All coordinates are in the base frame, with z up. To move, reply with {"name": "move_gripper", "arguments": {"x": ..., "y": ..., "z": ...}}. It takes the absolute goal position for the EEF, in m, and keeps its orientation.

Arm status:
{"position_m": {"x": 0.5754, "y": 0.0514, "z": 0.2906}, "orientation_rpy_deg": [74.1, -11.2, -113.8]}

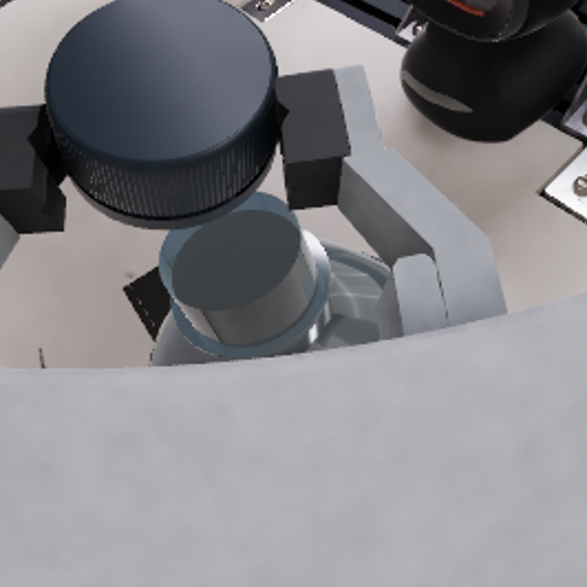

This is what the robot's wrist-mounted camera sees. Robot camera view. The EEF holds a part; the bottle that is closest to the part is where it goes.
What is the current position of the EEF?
{"x": 0.5754, "y": 0.0514, "z": 0.2906}

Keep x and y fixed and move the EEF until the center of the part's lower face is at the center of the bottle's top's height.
{"name": "move_gripper", "arguments": {"x": 0.5754, "y": 0.0514, "z": 0.2520}}
